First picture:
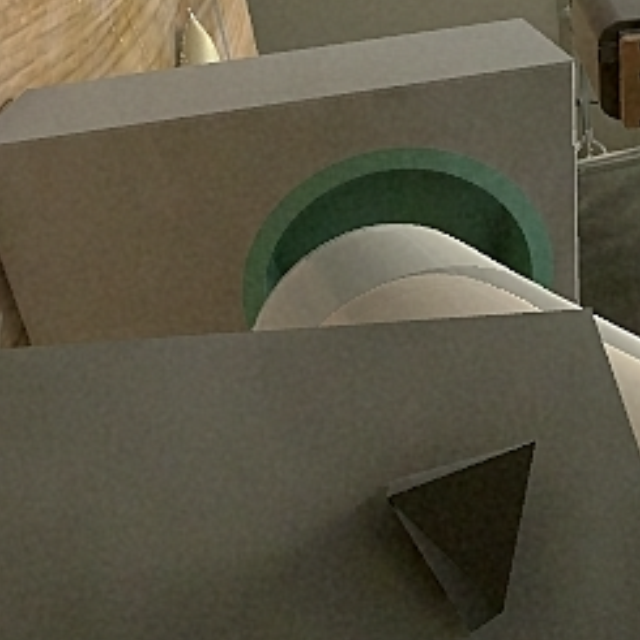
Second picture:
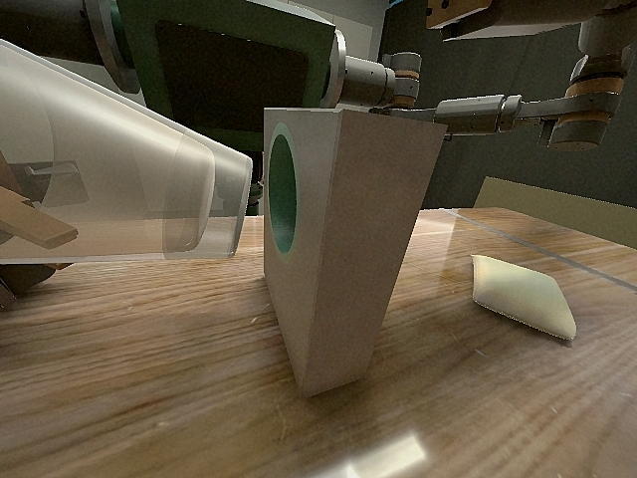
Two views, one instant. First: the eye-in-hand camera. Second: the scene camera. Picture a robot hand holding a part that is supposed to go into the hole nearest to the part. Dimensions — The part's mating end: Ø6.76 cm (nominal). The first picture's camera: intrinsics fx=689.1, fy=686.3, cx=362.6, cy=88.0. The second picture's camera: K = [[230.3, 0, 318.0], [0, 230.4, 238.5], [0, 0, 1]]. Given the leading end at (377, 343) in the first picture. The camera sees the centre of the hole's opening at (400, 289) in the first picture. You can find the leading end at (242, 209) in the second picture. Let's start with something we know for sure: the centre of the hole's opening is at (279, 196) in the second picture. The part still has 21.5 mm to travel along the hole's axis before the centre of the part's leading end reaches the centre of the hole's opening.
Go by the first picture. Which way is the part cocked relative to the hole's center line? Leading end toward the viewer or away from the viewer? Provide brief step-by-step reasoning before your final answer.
If it were straight, the part would be seen about 41° from end-on
It's seen about 37° from end-on
Its rear end leans 41 - 37 = 4° toward the viewer, so its leading end points away from the viewer
Final answer: Away

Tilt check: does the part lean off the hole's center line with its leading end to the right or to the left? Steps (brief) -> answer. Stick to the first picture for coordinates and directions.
Leading end at (377, 343)
10 mm back along its center line: (392, 369)
If it were straight, that would be at (382, 375)
The difference has a component of 10.8 px to the right
At about 4.71 px/mm, that's 10.8 / 4.71 = 2.3 mm
Its rear end leans asin(2.3 / 10) = 13° that way, so its leading end points to the left
Final answer: Left

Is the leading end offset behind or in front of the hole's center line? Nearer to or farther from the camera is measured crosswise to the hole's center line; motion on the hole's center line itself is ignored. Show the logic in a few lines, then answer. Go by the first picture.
The first picture: leading end at (377, 343), hole at (400, 289)
The second picture: leading end at (242, 209), hole at (279, 196)
Let g be the gap along the axis, d the offset away from the first picture's camera, and s the offset to the right in the first picture
s ≈ -8.0 mm
In the first picture it looks 10.3 mm out along the axis: 0.6 g + 0.8 d + 0.03 s = 10.3
In the second picture it looks 22.0 mm out along the axis: 0.97 g - 0.22 d - 0.06 s = 22.0
Solving: g = 21.5 mm, d = -3.0 mm
Final answer: In front

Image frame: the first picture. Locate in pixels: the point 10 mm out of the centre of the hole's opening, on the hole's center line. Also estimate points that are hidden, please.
(406, 314)

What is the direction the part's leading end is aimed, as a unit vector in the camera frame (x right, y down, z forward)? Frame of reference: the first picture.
[-0.30, -0.21, 0.93]

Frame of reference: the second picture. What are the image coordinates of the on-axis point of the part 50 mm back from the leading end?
(140, 187)

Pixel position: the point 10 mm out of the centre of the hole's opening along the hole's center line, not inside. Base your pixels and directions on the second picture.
(262, 197)

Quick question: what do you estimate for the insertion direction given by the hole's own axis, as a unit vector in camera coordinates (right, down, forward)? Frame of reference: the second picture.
[0.92, -0.08, 0.37]

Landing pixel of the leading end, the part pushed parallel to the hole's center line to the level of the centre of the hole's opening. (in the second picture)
(278, 208)

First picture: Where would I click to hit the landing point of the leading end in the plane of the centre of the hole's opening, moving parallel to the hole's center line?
(367, 286)

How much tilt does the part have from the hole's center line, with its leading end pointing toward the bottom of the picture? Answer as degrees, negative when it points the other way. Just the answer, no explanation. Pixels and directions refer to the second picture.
14
